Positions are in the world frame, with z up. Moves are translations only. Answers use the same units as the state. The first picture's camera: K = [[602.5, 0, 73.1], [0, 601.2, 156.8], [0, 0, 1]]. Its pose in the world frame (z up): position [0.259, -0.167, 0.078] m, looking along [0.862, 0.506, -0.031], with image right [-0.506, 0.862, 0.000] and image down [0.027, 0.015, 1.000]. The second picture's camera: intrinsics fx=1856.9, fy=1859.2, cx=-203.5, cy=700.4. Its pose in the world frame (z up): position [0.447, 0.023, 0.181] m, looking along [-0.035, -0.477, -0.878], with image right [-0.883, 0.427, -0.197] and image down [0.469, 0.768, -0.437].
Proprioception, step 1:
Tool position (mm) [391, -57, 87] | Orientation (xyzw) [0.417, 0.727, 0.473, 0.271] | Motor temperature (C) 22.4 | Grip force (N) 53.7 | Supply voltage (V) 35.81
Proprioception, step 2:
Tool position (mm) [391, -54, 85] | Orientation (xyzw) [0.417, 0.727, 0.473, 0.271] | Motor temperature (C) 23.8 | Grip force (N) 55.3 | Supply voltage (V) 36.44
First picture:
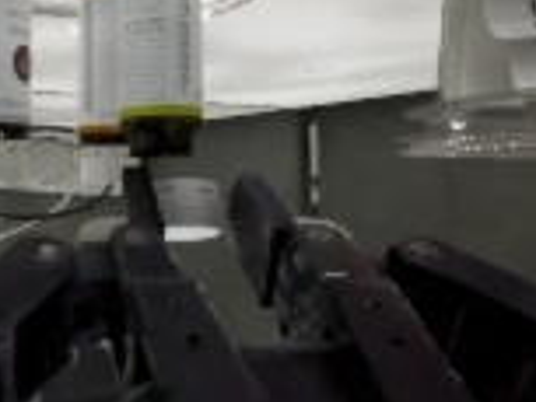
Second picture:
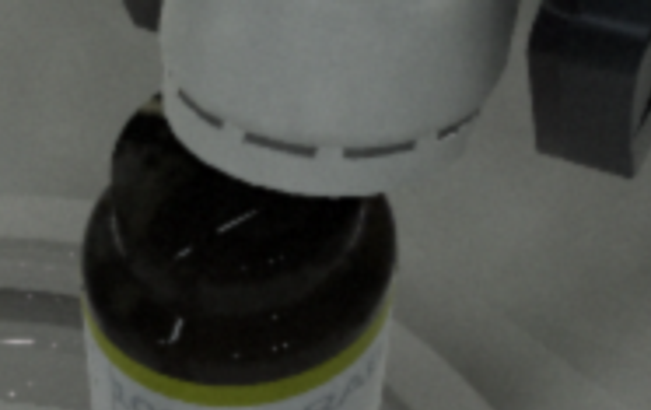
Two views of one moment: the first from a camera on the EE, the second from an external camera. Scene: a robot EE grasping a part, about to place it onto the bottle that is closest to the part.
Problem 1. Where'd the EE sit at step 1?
[391, -57, 87]
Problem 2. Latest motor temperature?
23.8 C
